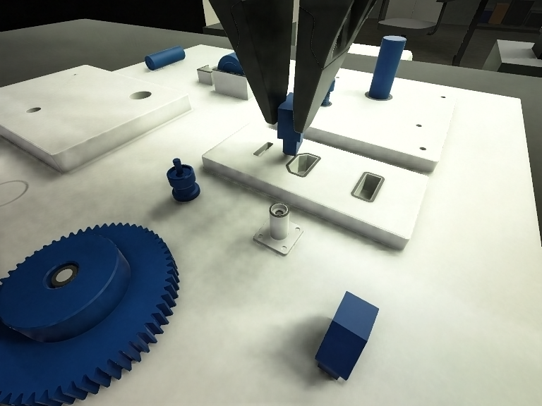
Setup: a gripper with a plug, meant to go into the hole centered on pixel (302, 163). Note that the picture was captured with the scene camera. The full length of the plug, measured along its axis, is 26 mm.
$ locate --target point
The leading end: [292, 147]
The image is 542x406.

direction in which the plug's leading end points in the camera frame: [0.00, 0.72, 0.70]
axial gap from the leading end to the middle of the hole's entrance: 6 mm
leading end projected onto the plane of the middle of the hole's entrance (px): [292, 155]
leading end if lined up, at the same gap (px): [303, 155]

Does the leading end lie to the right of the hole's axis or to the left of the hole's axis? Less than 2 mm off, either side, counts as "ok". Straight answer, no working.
left

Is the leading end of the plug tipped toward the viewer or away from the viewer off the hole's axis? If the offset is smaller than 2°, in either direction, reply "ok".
ok

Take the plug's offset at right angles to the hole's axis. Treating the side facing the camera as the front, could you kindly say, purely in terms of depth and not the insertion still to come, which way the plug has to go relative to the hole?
Toward the front

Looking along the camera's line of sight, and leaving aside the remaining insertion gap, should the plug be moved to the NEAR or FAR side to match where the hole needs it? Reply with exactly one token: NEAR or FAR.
NEAR
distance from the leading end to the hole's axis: 10 mm
